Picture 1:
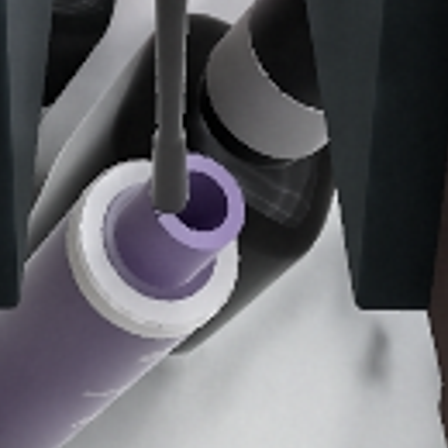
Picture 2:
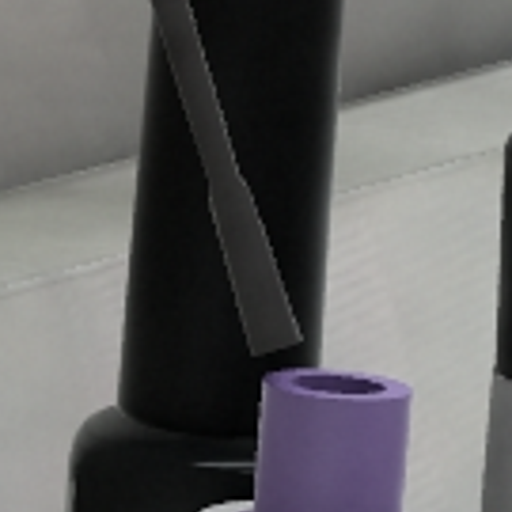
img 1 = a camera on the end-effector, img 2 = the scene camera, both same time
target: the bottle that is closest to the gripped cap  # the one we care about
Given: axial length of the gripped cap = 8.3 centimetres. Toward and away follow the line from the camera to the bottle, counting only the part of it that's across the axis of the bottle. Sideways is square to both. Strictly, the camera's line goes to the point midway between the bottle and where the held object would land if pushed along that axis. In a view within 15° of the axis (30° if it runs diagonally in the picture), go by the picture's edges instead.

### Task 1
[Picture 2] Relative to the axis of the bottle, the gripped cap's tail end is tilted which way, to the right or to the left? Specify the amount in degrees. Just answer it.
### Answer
Left, 22°

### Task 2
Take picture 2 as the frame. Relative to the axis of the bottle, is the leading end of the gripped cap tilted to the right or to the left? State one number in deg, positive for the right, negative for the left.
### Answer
22

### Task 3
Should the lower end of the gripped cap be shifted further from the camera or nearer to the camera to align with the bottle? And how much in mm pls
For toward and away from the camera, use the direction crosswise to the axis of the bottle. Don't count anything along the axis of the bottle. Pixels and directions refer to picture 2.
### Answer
Further, 0.9 mm

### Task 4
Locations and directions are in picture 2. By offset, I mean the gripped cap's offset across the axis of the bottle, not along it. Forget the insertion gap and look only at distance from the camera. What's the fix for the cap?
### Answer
Move it away from the camera.

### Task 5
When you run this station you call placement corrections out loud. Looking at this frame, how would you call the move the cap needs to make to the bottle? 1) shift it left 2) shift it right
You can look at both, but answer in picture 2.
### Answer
2

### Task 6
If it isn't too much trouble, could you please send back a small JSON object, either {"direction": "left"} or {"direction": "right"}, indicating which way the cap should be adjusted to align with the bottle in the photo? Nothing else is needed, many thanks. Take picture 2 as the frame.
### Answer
{"direction": "right"}

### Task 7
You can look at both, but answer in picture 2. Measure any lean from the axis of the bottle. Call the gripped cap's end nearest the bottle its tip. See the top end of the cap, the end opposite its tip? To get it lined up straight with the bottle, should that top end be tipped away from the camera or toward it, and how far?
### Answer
Toward the camera, 8 degrees.
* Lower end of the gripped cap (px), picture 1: (169, 197)
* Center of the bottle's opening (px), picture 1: (198, 200)
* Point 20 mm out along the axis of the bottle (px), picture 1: (280, 117)
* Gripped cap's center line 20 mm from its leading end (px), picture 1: (170, 92)
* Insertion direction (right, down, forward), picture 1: [-0.39, 0.59, 0.71]
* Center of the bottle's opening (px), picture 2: (337, 384)
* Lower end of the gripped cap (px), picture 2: (277, 348)
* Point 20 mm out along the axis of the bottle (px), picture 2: (359, 118)
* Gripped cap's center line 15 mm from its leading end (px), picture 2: (217, 155)
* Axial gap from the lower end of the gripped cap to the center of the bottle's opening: 2.5 mm
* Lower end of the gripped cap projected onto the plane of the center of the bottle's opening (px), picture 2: (274, 381)
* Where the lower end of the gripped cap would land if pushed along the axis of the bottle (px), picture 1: (160, 207)

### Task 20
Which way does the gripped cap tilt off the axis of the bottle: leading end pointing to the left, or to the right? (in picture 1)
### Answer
Right

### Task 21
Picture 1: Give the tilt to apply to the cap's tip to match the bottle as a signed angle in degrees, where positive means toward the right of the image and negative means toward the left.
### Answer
-20°

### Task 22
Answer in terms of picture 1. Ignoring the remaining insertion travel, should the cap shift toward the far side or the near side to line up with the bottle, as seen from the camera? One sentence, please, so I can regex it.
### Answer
It should shift toward the far side.

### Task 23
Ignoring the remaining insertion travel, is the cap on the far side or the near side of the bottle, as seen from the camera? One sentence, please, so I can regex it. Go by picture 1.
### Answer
It is on the near side.
